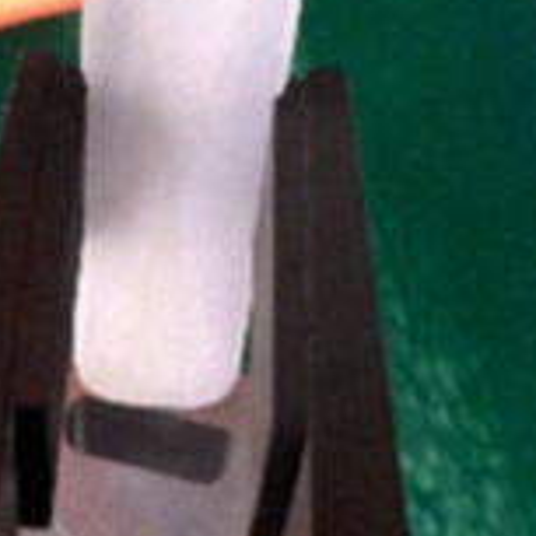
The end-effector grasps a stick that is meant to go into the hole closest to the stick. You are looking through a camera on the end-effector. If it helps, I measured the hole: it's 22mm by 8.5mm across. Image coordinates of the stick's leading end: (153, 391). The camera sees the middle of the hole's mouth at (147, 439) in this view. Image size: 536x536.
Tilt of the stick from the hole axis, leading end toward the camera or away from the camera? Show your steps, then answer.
If it were straight, the stick would be seen about 28° from end-on
It's seen about 35° from end-on
Its back end leans 35 - 28 = 7° away from the camera, so its leading end points toward the camera
Answer: Toward
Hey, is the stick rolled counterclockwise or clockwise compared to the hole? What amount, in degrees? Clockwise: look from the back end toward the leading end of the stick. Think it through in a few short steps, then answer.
Across its leading end, its midline runs from (95, 387) to (211, 395)
Matched to the hole, that would run from (97, 378) to (210, 405)
So it's rolled about 11° counterclockwise
Answer: Counterclockwise, 11°
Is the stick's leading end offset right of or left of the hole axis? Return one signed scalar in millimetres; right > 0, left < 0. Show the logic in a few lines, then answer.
Leading end at (153, 391), hole at (147, 439)
Gap along the axis ≈ 8.6 mm
Pushed straight in, it lands at (151, 422)
Its miss has a component of 3.5 px right
Scale that way ≈ 7.62 px/mm
Offset = 3.5 / 7.62 = 0.5 mm
Answer: +0.5
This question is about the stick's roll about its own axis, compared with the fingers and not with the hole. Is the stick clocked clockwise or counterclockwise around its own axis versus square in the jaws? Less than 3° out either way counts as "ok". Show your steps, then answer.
Across its leading end, its midline runs from (95, 387) to (211, 395)
Square in the fingers, that would run from (96, 386) to (211, 396)
So it's rolled about 1° counterclockwise
Answer: ok
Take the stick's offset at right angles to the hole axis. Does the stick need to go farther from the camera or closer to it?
Closer to the camera, by 2.6 mm.
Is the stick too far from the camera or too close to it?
Too far from the camera, by 2.6 mm.
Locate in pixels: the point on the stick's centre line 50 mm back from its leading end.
(180, 107)
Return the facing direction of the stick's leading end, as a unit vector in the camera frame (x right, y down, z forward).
[0.01, 0.69, 0.73]
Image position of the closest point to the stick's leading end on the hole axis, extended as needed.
(148, 409)
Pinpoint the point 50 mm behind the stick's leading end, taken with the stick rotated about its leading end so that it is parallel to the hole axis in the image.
(168, 153)
